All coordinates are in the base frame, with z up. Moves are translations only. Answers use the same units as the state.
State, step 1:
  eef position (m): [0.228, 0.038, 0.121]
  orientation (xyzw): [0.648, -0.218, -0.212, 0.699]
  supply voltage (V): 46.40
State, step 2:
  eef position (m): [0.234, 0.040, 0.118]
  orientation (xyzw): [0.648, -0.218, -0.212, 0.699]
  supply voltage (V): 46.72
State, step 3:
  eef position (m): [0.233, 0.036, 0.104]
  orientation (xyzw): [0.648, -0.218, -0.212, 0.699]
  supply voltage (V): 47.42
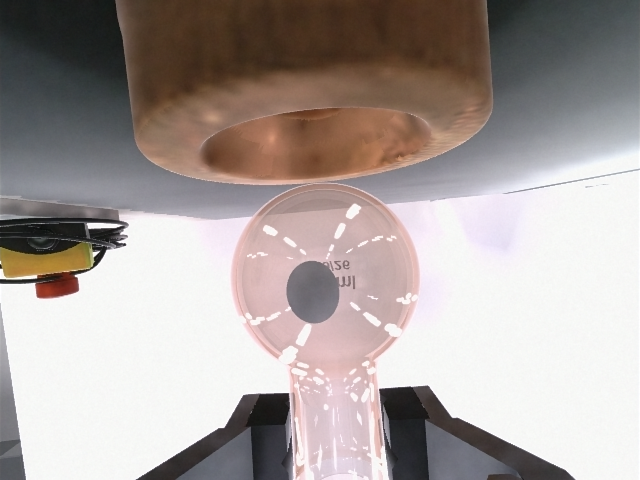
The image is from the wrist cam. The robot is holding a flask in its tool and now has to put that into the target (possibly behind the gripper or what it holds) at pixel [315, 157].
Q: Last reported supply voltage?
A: 47.42 V
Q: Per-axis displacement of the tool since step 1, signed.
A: [0.005, -0.002, -0.017]
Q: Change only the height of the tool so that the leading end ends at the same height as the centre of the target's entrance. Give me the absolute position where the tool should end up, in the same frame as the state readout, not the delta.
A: [0.233, 0.036, 0.097]
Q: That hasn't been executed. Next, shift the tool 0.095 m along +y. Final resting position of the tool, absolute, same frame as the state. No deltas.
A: [0.233, 0.131, 0.104]
